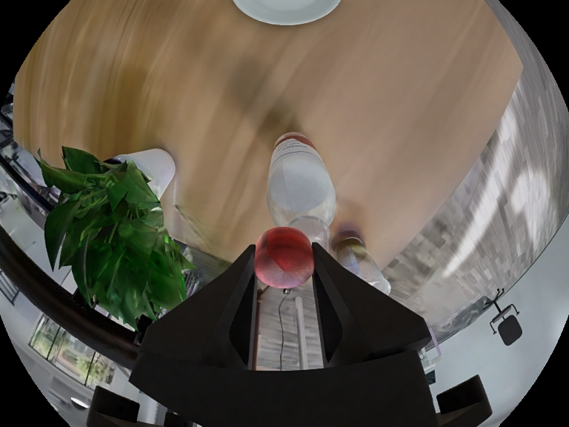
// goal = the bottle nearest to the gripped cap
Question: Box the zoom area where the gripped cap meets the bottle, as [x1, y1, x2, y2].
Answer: [200, 170, 340, 310]
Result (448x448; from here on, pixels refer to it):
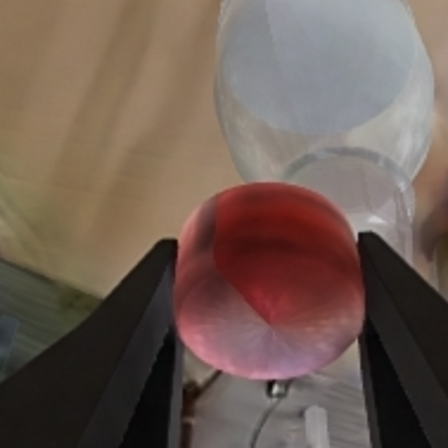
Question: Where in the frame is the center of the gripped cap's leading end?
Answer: (268, 254)
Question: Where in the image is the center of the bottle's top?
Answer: (347, 259)
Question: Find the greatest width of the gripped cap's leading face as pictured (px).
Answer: 178 px
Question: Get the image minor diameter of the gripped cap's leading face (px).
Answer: 132 px
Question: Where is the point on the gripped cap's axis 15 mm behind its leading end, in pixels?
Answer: (270, 316)
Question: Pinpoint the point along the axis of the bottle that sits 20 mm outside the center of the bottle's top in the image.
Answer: (357, 338)
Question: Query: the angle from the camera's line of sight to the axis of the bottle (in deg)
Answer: 44°
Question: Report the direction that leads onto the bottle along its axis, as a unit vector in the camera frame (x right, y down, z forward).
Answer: [-0.01, -0.55, 0.84]
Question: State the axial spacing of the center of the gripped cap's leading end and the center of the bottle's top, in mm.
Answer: 5.3 mm
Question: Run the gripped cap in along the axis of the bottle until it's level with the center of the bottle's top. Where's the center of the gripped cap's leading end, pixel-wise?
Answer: (268, 234)
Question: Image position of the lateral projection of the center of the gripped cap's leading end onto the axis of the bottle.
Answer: (349, 278)
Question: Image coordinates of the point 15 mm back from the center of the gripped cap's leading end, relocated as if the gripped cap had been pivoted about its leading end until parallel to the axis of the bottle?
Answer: (268, 316)
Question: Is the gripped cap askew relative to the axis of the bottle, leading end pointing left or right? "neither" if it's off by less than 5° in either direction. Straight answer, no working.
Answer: neither
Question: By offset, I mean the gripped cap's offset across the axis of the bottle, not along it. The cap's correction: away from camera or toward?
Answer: Away from the camera.
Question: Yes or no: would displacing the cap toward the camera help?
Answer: No
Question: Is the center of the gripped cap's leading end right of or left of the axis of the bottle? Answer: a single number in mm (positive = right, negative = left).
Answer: -14.6
